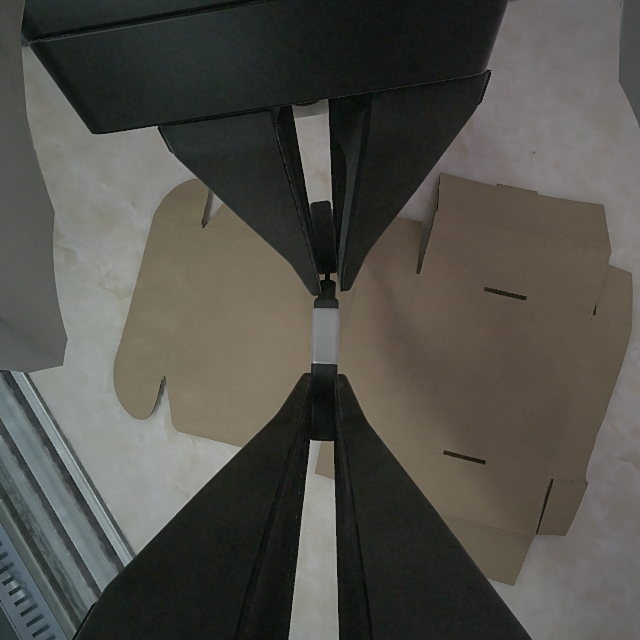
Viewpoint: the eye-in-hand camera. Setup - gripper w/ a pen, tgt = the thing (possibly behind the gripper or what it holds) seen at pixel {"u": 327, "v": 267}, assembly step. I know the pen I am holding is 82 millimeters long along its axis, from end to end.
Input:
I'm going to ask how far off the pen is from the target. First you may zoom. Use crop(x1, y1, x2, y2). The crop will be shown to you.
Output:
crop(280, 240, 380, 340)
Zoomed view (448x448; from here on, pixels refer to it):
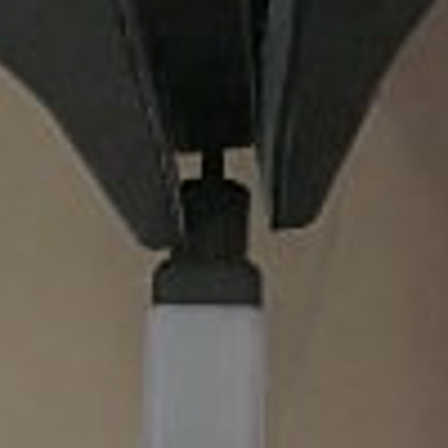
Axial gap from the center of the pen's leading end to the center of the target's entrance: 2.0 mm
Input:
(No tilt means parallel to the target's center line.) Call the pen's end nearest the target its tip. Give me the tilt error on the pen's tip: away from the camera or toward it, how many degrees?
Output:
Toward the camera, 4°
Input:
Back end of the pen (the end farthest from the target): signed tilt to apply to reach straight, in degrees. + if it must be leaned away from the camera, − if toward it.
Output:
-4°
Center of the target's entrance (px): (214, 124)
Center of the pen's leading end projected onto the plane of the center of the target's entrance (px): (211, 126)
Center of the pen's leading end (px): (213, 140)
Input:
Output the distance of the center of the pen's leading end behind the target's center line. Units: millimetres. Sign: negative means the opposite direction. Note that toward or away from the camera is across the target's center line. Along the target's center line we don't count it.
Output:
+0.4
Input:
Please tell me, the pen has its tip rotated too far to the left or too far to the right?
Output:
Too far to the right.
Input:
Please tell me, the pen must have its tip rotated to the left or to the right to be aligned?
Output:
To the left.
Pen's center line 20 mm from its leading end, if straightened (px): (232, 292)
